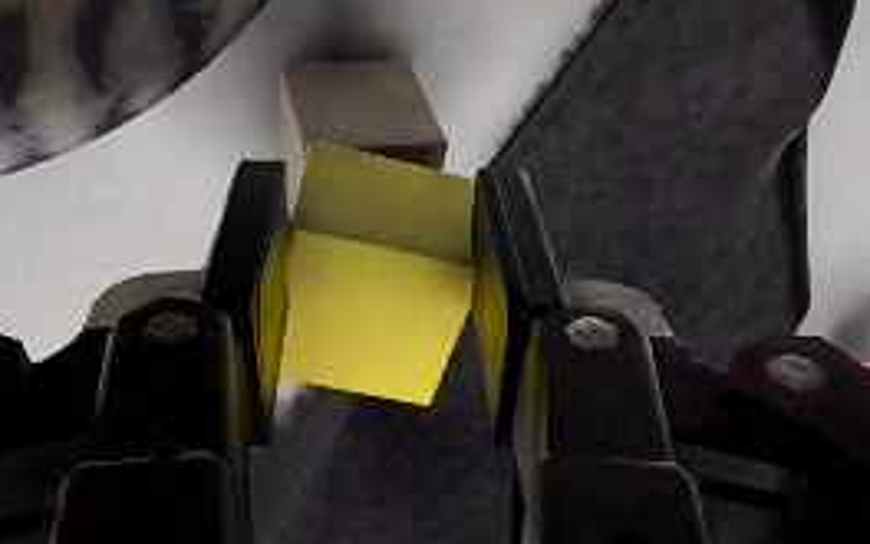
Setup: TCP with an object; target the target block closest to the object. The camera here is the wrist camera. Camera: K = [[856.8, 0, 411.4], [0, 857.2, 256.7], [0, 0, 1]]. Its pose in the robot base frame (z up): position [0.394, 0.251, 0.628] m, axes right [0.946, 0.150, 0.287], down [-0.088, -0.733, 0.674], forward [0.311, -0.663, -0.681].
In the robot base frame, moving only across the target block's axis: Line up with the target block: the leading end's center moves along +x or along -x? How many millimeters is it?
1.7 mm +x
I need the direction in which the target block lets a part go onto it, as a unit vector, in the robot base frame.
[0.00, 0.00, -1.00]
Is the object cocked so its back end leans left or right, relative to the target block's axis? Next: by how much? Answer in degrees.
10.9 degrees left
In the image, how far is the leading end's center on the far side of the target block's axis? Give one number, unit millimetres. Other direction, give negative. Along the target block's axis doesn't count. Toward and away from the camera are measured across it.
1.1
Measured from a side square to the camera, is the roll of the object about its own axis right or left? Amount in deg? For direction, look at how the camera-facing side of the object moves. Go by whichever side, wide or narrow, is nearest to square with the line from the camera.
14.7 degrees right
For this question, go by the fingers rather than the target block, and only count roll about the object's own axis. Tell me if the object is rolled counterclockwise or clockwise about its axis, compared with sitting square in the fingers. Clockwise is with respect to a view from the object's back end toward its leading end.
Clockwise
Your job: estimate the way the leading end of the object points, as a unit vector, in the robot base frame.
[0.27, -0.15, -0.95]
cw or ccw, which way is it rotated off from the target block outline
cw
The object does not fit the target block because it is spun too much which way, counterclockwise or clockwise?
clockwise
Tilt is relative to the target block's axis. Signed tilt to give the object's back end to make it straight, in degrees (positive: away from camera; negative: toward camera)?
+14.7°
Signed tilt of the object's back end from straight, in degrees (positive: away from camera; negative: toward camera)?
-14.7°
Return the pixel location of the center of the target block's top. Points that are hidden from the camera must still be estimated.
(372, 194)
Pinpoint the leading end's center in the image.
(372, 227)
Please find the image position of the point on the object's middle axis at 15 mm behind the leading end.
(372, 274)
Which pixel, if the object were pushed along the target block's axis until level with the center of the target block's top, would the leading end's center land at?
(362, 202)
